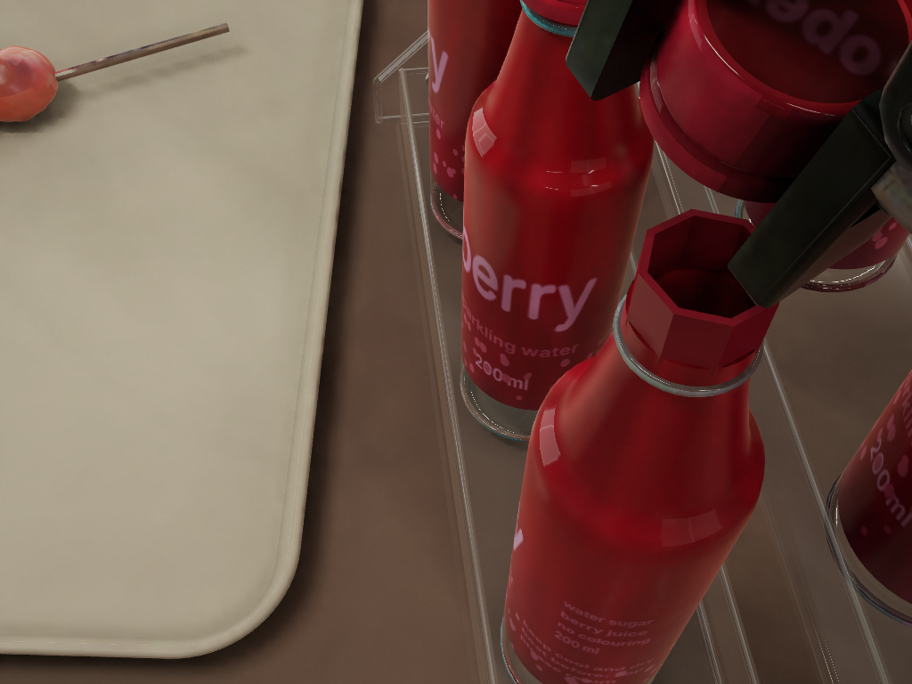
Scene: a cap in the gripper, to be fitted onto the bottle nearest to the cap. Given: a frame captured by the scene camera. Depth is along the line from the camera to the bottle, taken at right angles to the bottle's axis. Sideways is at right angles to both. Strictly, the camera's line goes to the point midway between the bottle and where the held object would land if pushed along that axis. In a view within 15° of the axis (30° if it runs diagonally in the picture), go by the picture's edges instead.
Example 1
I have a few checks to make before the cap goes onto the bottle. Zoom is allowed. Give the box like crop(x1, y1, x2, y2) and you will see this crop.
crop(382, 0, 912, 530)
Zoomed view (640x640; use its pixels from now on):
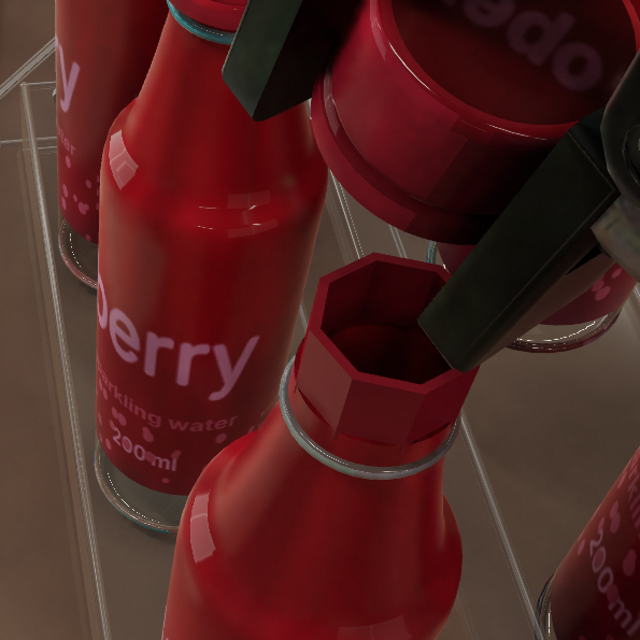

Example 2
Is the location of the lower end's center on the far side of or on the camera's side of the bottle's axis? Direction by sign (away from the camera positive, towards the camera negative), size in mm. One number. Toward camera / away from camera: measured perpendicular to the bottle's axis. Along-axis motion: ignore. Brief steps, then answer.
Lower end at [441, 128], bottle at [398, 320]
Gap along the axis ≈ 36.1 mm
Pushed straight on, it lands at [375, 334]
Its miss has a component of 20.2 px towards the camera
Scale that way ≈ 5.81 px/mm
Offset = 20.2 / 5.81 = 3.5 mm
Answer: -3.5

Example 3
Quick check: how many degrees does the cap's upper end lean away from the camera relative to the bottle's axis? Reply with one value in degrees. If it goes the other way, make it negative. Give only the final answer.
-8

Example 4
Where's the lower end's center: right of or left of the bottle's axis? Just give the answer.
left

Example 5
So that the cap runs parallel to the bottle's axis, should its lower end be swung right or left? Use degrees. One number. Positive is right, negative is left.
11

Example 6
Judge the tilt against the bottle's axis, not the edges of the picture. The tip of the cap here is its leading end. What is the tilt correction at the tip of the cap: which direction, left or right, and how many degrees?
Right, 11°

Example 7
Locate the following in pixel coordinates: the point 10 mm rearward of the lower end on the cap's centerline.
[481, 68]

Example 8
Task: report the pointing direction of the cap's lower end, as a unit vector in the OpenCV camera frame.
[-0.14, 0.39, 0.91]

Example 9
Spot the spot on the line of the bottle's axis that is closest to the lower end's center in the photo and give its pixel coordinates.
[469, 113]

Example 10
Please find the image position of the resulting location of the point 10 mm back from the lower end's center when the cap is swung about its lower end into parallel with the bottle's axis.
[465, 53]
